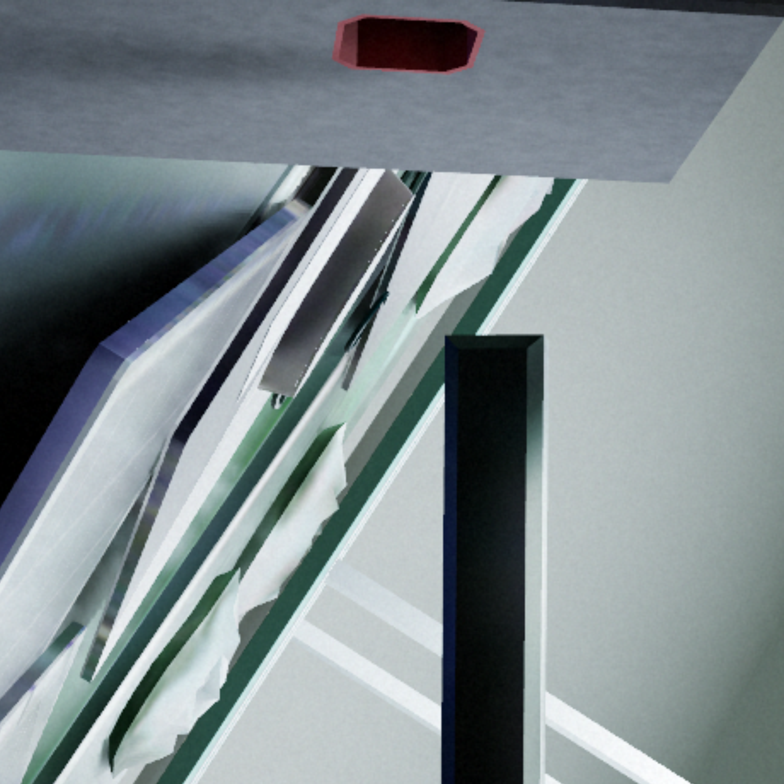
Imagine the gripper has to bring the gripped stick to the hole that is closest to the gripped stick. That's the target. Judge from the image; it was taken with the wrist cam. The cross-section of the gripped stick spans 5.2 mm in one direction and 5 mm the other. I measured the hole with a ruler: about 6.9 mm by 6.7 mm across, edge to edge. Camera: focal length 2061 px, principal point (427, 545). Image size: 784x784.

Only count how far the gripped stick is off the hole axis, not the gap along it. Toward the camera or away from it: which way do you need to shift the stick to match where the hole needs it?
Toward

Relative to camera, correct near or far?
Near

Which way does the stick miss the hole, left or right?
right

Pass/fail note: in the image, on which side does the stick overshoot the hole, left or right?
Right

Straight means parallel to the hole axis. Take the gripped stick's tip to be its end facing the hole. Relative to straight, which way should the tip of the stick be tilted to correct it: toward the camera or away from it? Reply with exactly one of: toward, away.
away
